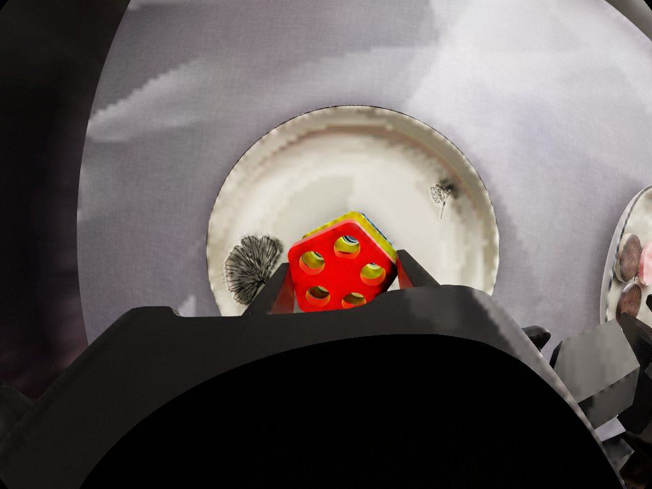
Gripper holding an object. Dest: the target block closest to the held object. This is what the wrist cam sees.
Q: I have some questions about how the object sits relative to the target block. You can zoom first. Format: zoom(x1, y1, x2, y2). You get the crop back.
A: zoom(240, 160, 460, 380)
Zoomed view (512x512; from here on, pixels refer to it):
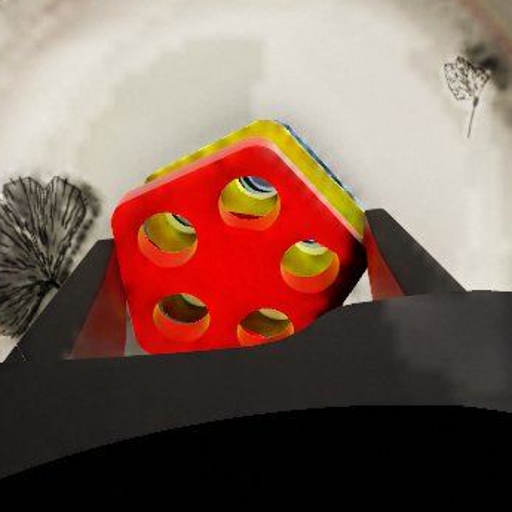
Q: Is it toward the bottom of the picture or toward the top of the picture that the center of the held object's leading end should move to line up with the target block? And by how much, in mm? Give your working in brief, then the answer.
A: Leading end at (235, 259), target block at (249, 237)
Gap along the axis ≈ 11.9 mm
Pushed straight on, it lands at (237, 248)
Its miss has a component of 10.3 px toward the bottom of the picture
Scale that way ≈ 4.16 px/mm
Offset = 10.3 / 4.16 = 2.5 mm
So: Up, 2.5 mm
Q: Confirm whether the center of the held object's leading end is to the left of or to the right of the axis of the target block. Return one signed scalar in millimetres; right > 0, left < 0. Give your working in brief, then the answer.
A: Leading end at (235, 259), target block at (249, 237)
Gap along the axis ≈ 11.9 mm
Pushed straight on, it lands at (237, 248)
Its miss has a component of 12.3 px left
Scale that way ≈ 4.25 px/mm
Offset = 12.3 / 4.25 = 2.9 mm
So: -2.9
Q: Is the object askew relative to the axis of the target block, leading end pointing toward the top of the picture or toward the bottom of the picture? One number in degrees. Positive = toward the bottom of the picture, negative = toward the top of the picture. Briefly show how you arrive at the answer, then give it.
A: Leading end at (235, 259)
10 mm back along its center line: (234, 280)
If it were straight, that would be at (233, 269)
The difference has a component of 10.4 px toward the bottom of the picture
At about 4.76 px/mm, that's 10.4 / 4.76 = 2.2 mm
Its back end leans asin(2.2 / 10) = 13° that way, so its leading end points toward the top of the picture
So: -13
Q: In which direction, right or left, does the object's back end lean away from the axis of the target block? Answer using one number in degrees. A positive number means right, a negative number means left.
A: 2
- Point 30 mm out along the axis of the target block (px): (246, 267)
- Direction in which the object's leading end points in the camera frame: [0.06, -0.34, 0.94]
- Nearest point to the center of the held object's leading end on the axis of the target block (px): (248, 248)
